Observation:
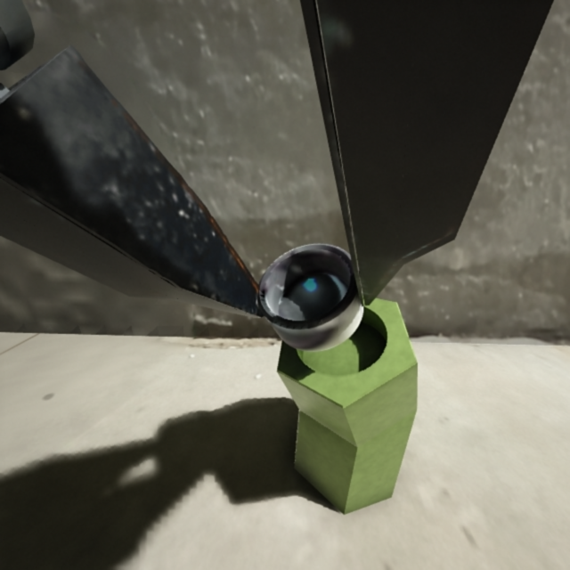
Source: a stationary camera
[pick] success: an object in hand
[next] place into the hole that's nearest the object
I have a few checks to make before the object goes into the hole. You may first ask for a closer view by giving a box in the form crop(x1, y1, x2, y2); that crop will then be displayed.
crop(210, 250, 410, 450)
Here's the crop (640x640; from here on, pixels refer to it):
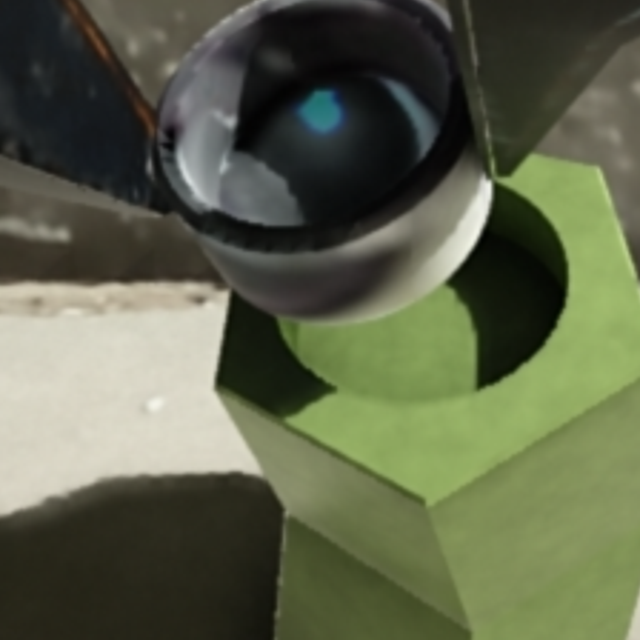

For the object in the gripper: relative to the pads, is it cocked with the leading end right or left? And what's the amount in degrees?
0 degrees

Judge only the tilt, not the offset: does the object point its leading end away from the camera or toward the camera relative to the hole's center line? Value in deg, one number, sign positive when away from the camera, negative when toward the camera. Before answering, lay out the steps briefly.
If it were straight, the object would be seen about 47° from end-on
It's seen about 34° from end-on
Its rear end leans 47 - 34 = 13° toward the camera, so its leading end points away from the camera
=> +13

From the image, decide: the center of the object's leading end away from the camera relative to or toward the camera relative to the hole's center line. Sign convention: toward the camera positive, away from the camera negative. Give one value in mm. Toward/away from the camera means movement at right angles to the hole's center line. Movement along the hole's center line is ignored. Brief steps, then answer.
Leading end at (340, 189), hole at (412, 270)
Gap along the axis ≈ 10.8 mm
Pushed straight in, it lands at (364, 258)
Its miss has a component of 24.8 px away from the camera
Scale that way ≈ 7.15 px/mm
Offset = 24.8 / 7.15 = 3.5 mm
=> -3.5

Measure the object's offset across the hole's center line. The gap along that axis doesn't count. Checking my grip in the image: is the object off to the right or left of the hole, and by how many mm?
Left, 4.6 mm

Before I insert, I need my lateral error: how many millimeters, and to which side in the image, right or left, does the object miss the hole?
4.6 mm, left

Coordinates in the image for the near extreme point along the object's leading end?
(381, 323)

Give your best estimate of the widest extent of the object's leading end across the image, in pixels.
293 px

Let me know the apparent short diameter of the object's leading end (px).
245 px

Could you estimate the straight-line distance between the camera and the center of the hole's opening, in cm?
8.4 cm

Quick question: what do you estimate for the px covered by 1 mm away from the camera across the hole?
7.4

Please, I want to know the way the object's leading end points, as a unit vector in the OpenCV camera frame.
[0.33, 0.59, 0.73]
